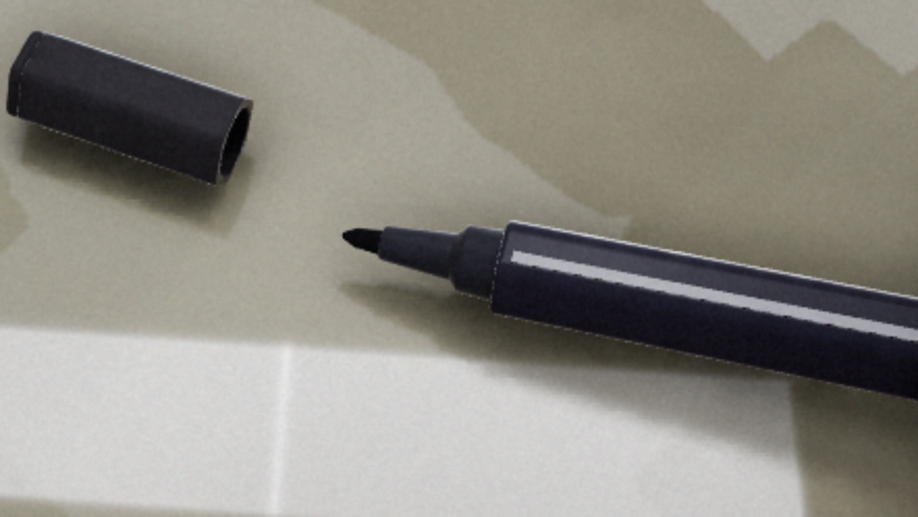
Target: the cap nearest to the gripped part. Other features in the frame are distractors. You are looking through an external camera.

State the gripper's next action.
Tilt the gripped part's tail end 8 degrees toward the bottom of the picture and 3 degrees away from the viewer, pivoting on its leading end. Move the gripped part 6 mm toward the top of the picture and 4 mm away from the viewer. Then guide it straight in.
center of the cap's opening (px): x=234, y=142
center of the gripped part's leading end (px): x=341, y=234
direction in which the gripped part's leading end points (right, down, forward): [-0.96, -0.19, 0.22]
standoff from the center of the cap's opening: 15 mm
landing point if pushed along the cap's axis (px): x=211, y=190
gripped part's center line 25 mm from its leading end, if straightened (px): x=562, y=309
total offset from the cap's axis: 7 mm
